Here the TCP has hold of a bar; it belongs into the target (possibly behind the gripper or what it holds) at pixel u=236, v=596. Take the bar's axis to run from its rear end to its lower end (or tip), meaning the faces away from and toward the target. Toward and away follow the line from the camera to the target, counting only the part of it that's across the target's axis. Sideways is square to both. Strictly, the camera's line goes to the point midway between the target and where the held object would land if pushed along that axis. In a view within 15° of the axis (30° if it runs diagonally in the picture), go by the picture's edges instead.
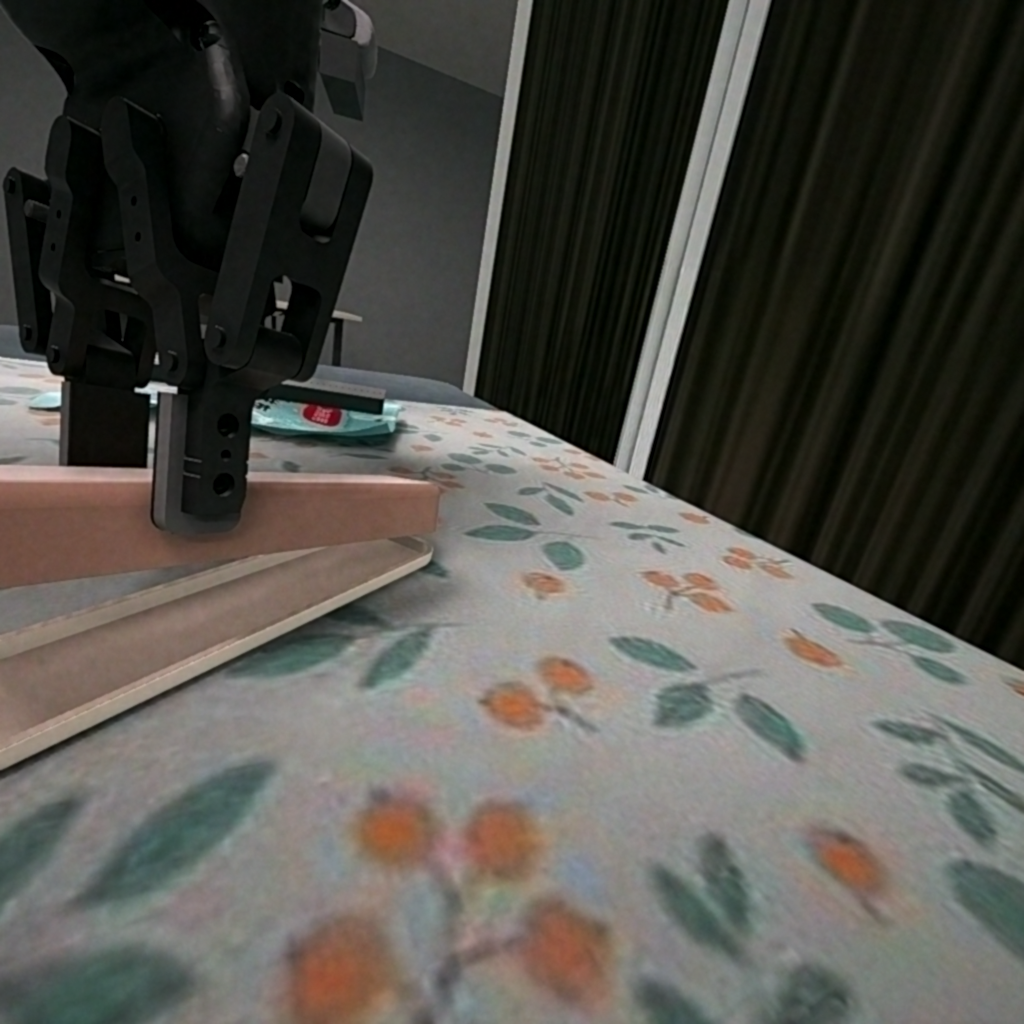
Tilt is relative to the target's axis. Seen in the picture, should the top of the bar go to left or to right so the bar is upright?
left
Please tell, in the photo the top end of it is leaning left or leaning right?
right
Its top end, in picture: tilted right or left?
right
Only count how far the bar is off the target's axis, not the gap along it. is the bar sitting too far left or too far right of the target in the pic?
too far right
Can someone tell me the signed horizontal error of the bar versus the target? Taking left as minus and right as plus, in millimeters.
+2.8 mm
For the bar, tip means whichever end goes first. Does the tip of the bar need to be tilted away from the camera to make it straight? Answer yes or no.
yes
